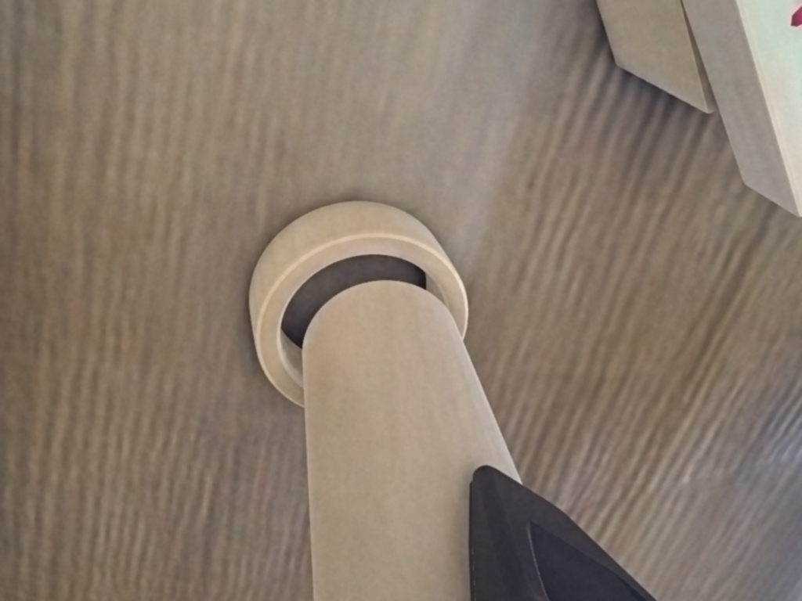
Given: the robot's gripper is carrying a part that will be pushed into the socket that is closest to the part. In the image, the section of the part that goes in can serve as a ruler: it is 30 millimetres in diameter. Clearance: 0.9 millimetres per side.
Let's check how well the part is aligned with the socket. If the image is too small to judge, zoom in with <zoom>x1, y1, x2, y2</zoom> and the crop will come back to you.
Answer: <zoom>190, 101, 690, 601</zoom>
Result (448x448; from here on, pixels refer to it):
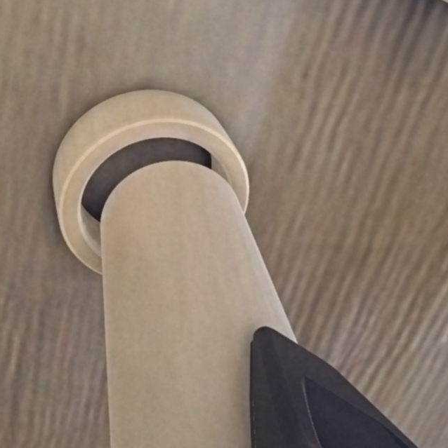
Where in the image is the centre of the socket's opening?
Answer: [157, 207]
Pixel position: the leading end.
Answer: [171, 224]
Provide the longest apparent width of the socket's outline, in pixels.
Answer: 155 px
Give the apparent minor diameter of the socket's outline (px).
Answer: 127 px
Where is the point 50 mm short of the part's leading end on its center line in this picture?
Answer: [209, 396]
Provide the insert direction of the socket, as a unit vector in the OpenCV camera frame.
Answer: [-0.25, -0.50, 0.83]
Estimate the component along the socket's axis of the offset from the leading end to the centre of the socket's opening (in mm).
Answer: 4.3 mm
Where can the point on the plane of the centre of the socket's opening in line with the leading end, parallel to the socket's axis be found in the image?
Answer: [167, 213]
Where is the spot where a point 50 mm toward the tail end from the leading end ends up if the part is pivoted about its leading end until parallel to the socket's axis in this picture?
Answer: [245, 408]
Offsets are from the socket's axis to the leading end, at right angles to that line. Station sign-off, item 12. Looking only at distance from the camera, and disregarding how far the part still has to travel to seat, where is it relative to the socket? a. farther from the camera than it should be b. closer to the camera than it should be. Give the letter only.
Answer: a
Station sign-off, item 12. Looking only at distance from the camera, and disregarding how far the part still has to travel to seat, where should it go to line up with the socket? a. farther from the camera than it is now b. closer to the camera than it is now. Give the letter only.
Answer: b
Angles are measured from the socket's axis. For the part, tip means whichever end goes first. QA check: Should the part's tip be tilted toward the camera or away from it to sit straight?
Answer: The tip should be tilted 6° toward the camera.
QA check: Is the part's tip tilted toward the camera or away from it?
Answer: The tip is tilted 6° away from the camera.
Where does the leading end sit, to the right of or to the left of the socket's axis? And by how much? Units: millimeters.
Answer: right, 1.4 mm
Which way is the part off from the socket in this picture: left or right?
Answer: right
